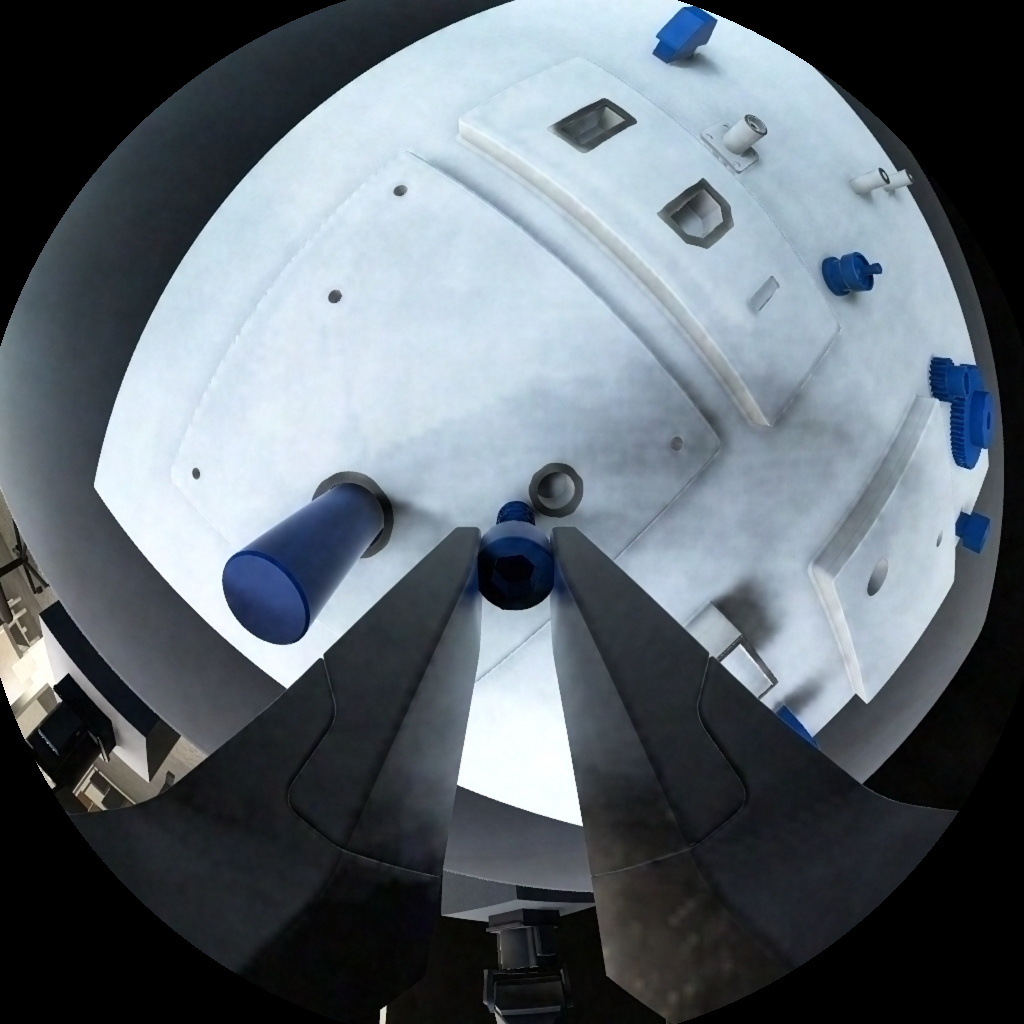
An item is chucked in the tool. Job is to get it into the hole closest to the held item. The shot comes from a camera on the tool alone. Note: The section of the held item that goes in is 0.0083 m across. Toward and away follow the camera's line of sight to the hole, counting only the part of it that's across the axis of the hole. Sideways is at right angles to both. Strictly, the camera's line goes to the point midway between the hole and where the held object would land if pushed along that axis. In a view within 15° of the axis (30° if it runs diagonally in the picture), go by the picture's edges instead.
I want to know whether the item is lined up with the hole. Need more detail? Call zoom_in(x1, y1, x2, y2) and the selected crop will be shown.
zoom_in(420, 430, 600, 610)
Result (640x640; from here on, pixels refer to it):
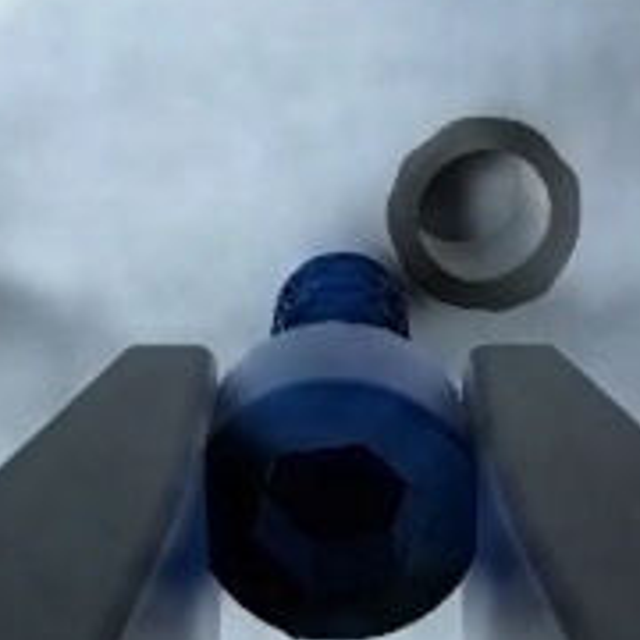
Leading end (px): (341, 312)
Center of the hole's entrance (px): (485, 216)
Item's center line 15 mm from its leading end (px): (340, 402)
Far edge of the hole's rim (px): (511, 276)
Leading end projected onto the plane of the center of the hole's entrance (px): (339, 302)
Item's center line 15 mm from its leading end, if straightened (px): (362, 401)

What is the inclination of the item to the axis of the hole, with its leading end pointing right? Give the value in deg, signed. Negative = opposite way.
4

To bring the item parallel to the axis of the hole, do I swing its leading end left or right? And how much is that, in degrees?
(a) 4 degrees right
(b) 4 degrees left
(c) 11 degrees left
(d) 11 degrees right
b

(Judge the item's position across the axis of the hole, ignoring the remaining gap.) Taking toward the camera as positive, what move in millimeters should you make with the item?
1.2 mm

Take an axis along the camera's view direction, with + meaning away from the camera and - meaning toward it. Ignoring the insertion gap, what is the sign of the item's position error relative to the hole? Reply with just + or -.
+

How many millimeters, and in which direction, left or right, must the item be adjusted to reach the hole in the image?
10.9 mm, right

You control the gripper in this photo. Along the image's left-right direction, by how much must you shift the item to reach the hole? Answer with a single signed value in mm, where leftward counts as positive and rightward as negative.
-10.9 mm
